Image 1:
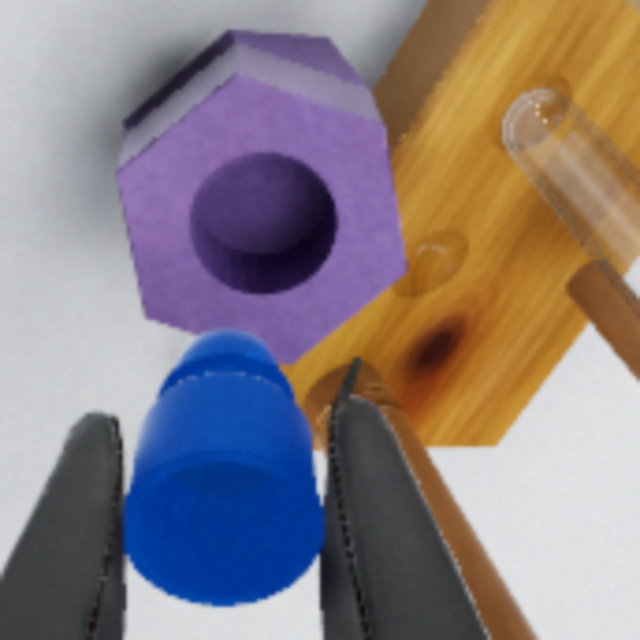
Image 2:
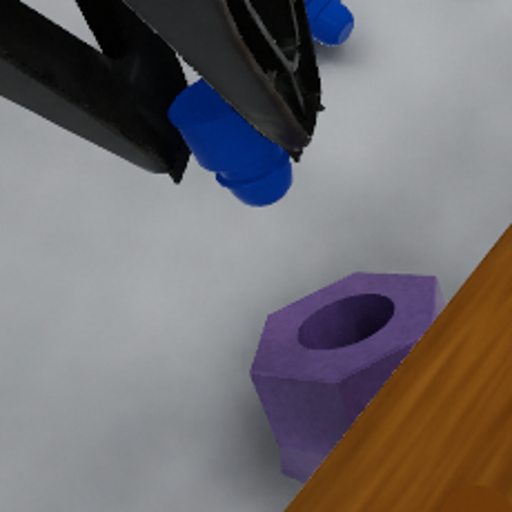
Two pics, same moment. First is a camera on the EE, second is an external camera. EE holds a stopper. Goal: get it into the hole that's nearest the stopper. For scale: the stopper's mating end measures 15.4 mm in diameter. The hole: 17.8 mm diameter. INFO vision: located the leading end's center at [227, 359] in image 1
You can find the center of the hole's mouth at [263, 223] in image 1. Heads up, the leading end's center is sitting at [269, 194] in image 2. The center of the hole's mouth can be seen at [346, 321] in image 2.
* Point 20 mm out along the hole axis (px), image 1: [267, 298]
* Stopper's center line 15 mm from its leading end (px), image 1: [224, 482]
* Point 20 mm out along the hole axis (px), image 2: [310, 221]
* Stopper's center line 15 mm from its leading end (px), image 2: [231, 120]
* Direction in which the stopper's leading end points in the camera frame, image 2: [0.27, 0.77, 0.57]
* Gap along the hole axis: 27.3 mm
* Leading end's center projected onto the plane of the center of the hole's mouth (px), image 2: [320, 332]
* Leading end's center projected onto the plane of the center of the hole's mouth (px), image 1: [229, 245]

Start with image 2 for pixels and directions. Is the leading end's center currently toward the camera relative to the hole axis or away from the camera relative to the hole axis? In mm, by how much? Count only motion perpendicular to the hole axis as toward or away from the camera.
0.6 mm toward

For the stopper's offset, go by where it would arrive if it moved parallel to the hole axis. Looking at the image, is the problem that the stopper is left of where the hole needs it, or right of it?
It's left of it.

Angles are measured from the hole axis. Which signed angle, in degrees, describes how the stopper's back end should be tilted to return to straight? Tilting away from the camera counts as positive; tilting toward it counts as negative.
+11°

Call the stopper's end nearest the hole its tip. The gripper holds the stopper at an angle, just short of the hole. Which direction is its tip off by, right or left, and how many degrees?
Right, 6 degrees

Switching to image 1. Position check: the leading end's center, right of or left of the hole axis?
Left

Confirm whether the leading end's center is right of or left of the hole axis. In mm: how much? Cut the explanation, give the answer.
4.2 mm left
